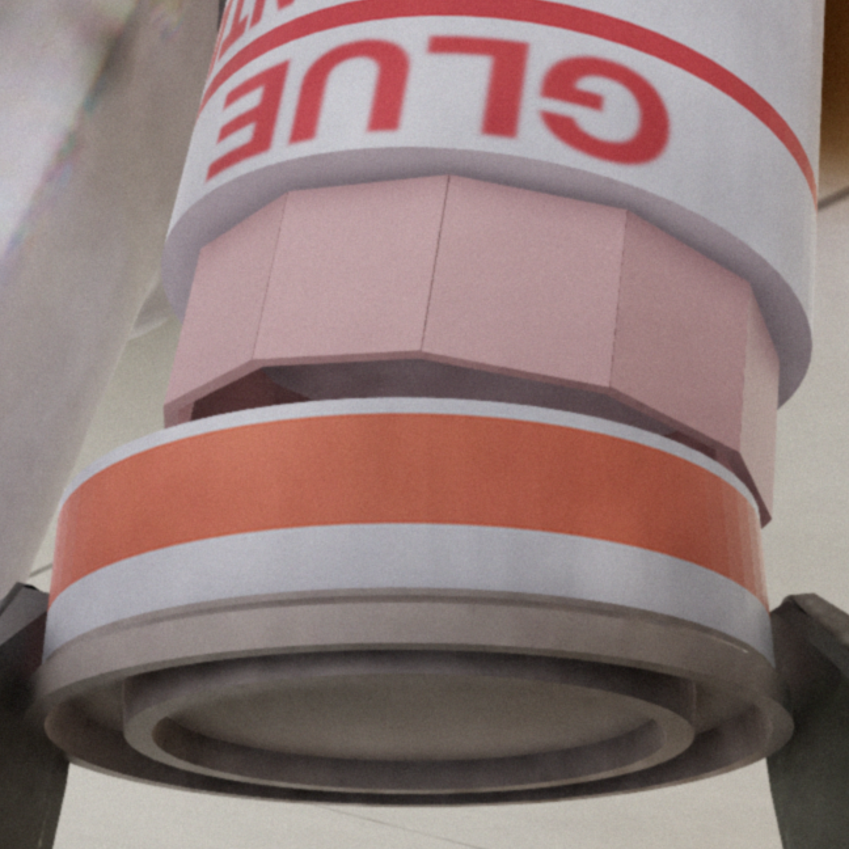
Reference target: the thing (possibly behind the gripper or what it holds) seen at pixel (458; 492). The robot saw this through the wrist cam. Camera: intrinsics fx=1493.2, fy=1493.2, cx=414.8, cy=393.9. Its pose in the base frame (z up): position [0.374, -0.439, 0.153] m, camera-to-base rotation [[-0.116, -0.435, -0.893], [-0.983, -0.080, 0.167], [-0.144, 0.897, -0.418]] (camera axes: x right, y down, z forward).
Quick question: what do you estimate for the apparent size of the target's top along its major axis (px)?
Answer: 613 px

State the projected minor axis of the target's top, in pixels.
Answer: 225 px

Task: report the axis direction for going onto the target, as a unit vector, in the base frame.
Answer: [0.00, 0.00, -1.00]

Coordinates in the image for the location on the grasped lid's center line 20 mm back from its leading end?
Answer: (410, 743)

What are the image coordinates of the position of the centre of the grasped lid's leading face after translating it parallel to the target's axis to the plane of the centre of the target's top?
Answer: (419, 487)

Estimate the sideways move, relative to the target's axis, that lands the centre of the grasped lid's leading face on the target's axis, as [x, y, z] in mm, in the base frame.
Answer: [-0.5, -4.0, 0.0]

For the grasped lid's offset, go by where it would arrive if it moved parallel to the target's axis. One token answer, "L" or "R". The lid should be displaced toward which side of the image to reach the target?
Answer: R

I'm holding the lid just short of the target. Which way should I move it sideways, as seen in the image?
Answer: Right.

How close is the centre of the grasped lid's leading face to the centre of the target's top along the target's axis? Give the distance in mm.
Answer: 5.7 mm

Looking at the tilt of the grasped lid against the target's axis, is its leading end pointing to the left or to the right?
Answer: left

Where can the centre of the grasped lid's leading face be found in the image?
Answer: (410, 540)

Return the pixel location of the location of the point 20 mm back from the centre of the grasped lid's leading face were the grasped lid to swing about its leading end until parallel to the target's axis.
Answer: (379, 741)

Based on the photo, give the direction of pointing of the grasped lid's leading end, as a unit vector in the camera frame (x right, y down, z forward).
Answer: [0.00, -0.91, 0.42]

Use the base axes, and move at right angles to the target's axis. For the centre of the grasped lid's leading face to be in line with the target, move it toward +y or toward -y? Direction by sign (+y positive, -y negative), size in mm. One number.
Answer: -4.0
